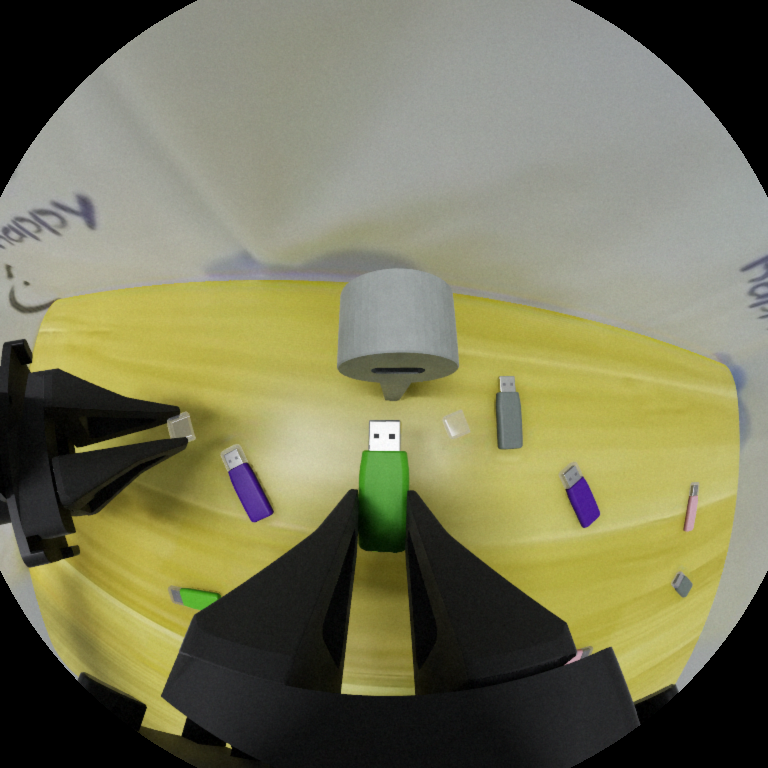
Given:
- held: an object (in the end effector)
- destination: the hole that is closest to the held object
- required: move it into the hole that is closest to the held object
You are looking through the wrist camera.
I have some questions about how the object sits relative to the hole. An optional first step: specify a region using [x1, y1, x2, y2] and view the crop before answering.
[210, 290, 530, 610]
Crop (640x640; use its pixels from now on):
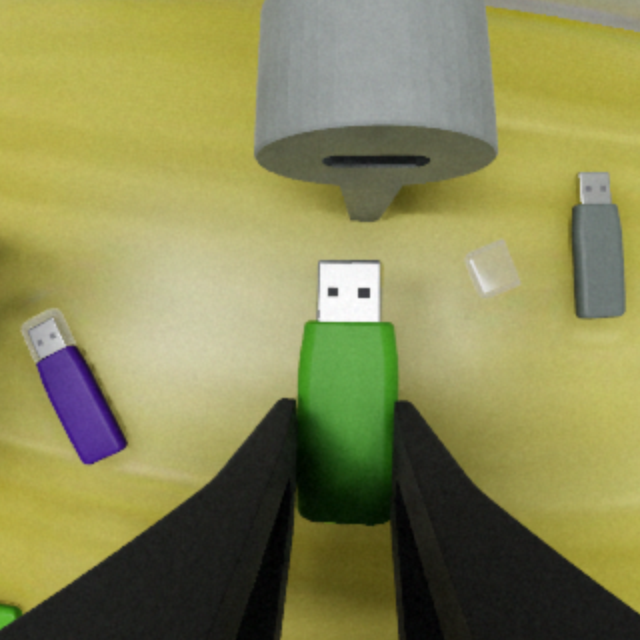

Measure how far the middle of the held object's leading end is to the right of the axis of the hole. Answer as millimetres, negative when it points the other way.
-5.1

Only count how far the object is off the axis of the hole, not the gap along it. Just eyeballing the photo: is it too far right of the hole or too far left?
It's too far left.

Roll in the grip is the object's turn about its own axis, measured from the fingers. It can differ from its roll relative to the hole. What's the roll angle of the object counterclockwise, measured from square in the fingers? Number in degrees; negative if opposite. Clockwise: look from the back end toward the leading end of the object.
9
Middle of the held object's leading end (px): (350, 260)
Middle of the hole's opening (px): (376, 161)
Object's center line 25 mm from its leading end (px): (348, 392)
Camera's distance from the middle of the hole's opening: 11.5 cm
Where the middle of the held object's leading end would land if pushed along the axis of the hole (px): (350, 161)
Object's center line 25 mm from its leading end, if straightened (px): (351, 392)
